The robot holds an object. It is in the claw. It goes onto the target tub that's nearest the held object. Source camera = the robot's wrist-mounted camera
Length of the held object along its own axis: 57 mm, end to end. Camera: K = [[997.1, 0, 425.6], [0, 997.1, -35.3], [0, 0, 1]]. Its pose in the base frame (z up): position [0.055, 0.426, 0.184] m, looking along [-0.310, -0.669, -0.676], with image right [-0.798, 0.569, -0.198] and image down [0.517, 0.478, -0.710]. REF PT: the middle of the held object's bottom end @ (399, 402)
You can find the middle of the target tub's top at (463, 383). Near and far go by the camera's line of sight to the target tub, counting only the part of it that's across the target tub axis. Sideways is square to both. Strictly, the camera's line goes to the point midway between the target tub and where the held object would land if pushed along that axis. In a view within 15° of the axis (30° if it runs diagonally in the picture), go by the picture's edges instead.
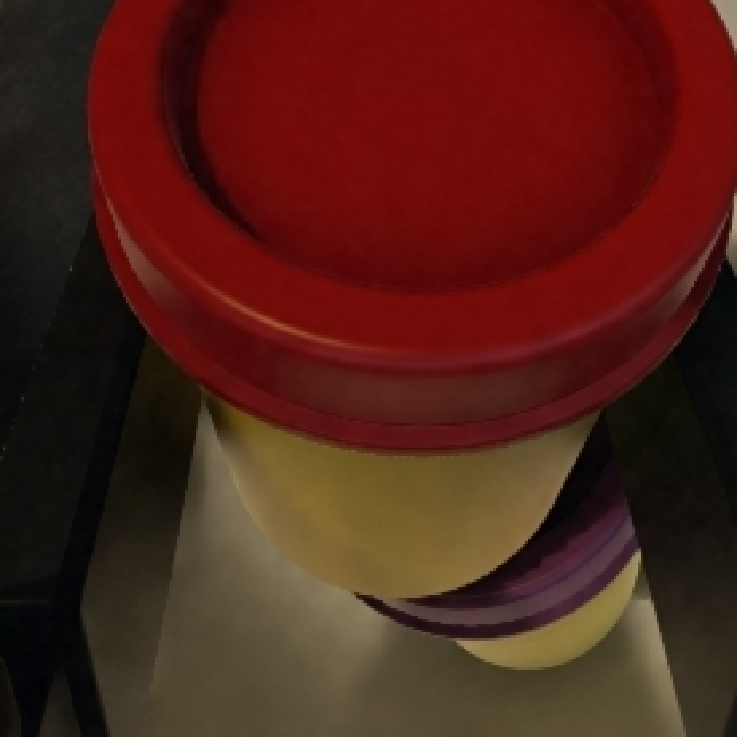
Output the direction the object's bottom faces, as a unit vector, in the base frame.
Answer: [0.19, -0.15, -0.97]
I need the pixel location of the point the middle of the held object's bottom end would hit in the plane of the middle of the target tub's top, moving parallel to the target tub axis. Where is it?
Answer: (429, 460)
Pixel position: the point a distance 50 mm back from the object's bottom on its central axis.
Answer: (418, 112)
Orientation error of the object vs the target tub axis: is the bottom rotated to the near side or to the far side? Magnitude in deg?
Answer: far side, 7°
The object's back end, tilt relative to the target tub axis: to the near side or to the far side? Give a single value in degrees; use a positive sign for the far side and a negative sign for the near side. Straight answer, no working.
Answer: -7
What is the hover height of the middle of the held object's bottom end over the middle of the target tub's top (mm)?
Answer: 16.0 mm
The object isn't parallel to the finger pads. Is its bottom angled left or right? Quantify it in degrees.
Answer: left, 1°
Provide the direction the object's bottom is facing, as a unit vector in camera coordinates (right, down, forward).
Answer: [-0.04, 0.71, 0.70]
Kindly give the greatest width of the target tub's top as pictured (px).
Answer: 402 px
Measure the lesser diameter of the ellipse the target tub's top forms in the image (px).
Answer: 377 px
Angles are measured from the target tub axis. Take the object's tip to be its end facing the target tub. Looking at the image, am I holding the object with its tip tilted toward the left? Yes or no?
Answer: Yes
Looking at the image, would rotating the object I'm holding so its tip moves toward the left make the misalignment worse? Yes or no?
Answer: Yes
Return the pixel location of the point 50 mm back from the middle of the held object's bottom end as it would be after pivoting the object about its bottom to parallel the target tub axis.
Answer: (246, 110)
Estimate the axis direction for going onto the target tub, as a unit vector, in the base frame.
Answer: [0.00, 0.00, -1.00]
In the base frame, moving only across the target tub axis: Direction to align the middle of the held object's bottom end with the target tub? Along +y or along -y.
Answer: -y
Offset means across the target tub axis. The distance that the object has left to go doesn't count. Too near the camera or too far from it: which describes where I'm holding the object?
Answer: Too near the camera.
